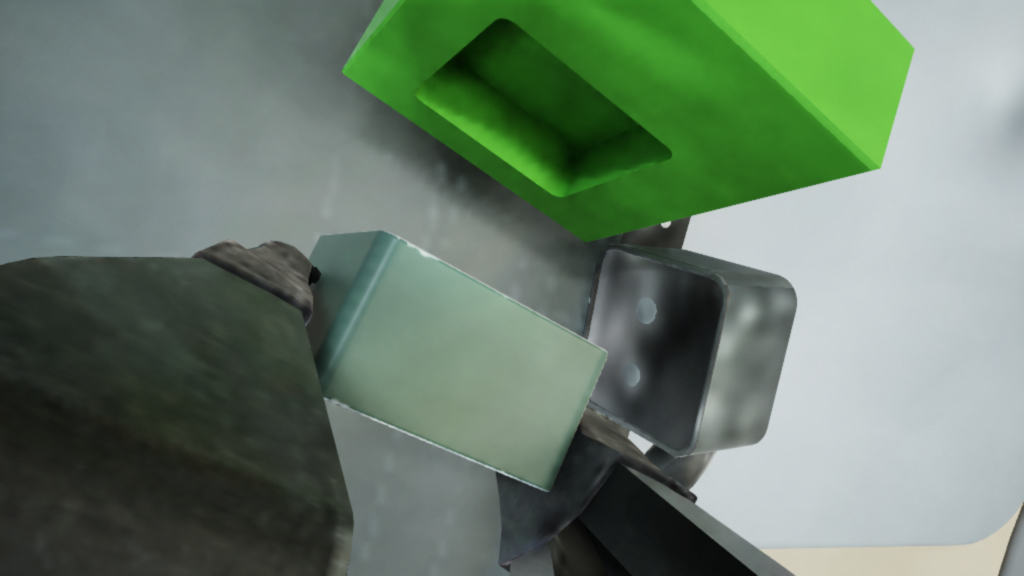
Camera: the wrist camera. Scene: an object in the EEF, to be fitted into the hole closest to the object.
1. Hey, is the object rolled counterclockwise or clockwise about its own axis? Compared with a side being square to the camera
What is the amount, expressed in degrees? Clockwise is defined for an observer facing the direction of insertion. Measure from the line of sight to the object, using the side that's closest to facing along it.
Clockwise, 21.6 deg
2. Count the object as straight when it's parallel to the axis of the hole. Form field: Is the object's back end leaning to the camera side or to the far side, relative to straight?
The back end leans 8.7° to the far side.
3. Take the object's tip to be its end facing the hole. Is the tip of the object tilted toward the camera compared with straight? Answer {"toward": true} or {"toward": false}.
{"toward": true}
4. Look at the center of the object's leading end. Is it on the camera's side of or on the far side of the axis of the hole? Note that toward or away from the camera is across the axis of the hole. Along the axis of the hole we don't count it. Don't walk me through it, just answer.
Camera's side
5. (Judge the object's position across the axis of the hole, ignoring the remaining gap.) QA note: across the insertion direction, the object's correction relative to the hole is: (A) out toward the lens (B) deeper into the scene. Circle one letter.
B
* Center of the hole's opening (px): (535, 122)
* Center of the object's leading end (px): (456, 289)
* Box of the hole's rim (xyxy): [410, 13, 678, 199]
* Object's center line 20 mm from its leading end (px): (398, 411)
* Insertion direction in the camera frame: [0.39, -0.87, 0.31]
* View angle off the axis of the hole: 59.5 deg
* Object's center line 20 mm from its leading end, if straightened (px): (398, 410)
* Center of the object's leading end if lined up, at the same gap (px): (447, 306)
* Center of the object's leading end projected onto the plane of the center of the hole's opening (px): (551, 89)
